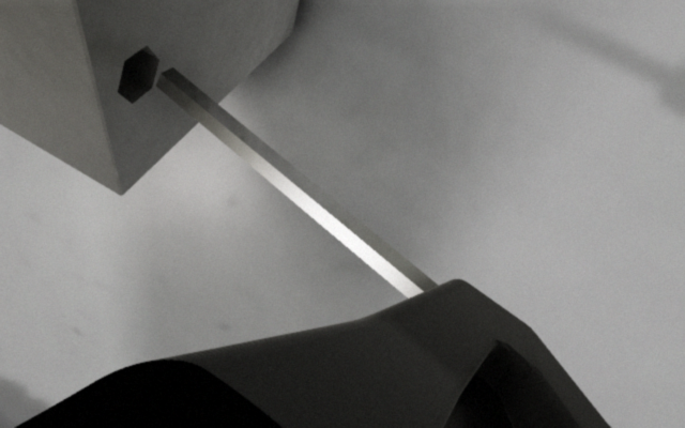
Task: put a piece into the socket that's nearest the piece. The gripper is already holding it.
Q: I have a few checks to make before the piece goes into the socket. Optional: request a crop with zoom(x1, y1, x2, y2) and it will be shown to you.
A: zoom(90, 0, 310, 220)
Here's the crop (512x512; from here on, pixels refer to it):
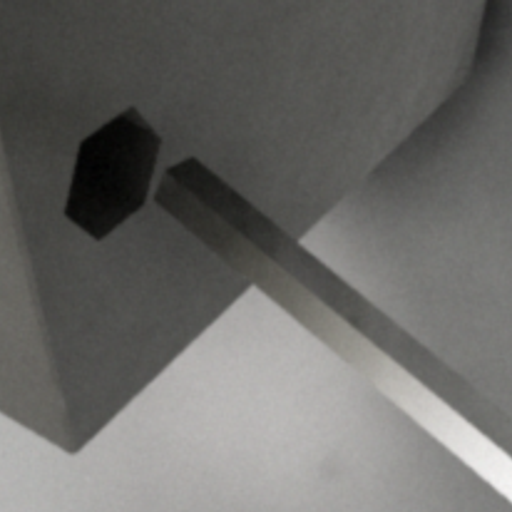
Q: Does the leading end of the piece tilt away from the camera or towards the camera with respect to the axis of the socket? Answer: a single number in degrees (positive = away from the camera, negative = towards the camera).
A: +10
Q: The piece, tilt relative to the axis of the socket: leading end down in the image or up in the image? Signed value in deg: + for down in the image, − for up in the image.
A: -8
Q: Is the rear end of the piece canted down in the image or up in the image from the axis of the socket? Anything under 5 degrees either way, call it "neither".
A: Down
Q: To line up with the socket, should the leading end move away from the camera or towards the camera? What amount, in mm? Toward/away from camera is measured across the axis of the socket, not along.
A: Towards, 2.3 mm
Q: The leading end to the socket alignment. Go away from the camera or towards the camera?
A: Towards
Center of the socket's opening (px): (114, 175)
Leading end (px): (181, 185)
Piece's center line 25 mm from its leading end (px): (421, 385)
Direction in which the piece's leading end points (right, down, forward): [-0.76, -0.63, 0.18]
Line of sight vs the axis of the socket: 60 degrees
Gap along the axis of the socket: 3.6 mm
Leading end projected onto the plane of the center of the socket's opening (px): (141, 162)
